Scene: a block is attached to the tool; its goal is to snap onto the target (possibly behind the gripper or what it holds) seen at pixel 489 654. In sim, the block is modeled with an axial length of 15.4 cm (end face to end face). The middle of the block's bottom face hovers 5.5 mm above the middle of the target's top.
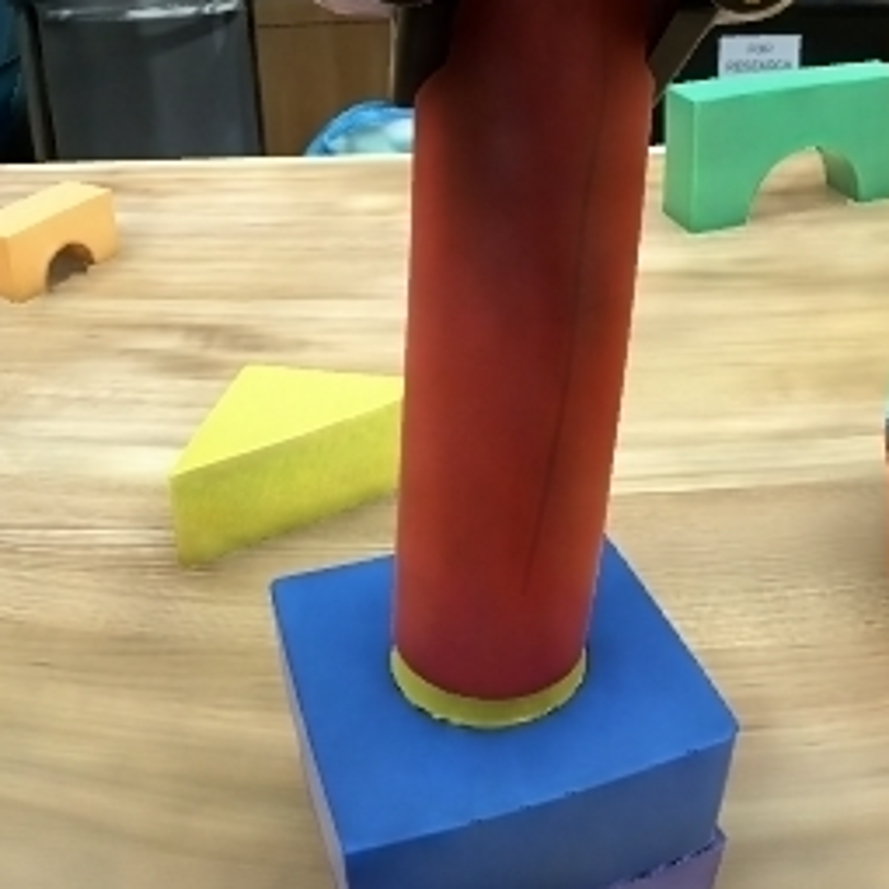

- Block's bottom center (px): (488, 635)
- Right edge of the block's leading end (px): (584, 638)
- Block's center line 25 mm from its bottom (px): (500, 535)
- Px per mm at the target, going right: 5.1
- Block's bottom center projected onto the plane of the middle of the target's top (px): (488, 654)
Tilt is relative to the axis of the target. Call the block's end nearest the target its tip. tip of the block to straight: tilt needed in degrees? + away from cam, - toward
+3°
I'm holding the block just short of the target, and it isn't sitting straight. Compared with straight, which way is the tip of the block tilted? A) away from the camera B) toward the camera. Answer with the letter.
B
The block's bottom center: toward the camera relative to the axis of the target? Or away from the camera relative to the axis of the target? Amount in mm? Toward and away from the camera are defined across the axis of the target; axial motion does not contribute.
0.2 mm toward
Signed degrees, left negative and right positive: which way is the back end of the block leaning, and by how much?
+5°
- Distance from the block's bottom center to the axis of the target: 0.3 mm
